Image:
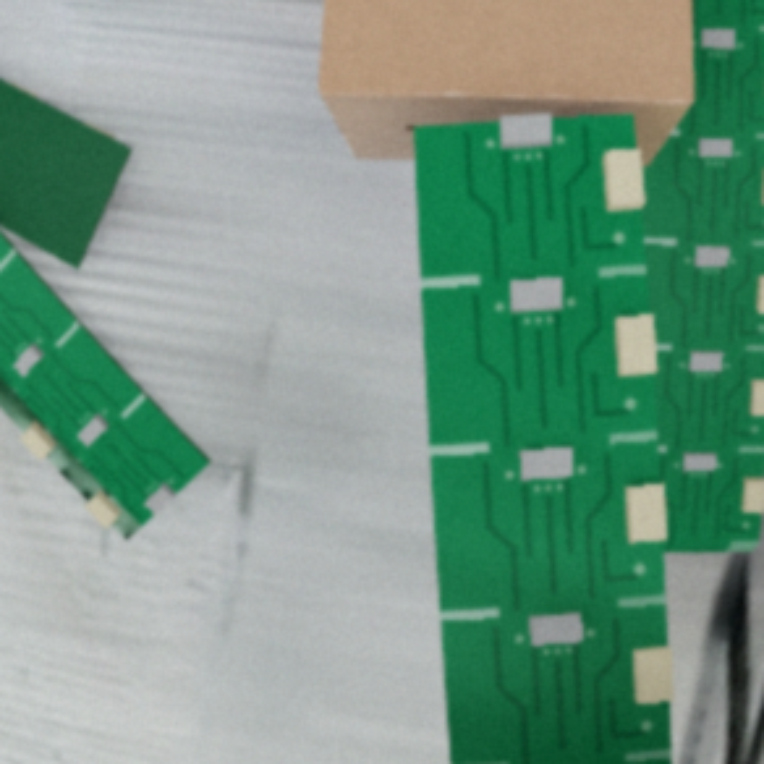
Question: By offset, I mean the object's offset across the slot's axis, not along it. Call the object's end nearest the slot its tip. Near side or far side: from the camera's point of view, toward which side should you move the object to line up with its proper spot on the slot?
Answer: Far side

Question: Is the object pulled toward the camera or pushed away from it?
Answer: pulled

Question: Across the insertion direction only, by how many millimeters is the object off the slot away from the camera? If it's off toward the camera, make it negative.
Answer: -18.9 mm

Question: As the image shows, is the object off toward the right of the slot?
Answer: Yes

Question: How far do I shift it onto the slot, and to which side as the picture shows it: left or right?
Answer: 1.7 mm to the left

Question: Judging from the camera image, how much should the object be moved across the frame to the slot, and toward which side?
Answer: 1.7 mm toward the left

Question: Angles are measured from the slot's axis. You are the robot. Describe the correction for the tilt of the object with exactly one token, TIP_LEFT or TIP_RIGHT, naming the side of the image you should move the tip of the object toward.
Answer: TIP_RIGHT

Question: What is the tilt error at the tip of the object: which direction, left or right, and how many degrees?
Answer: Left, 4.8°
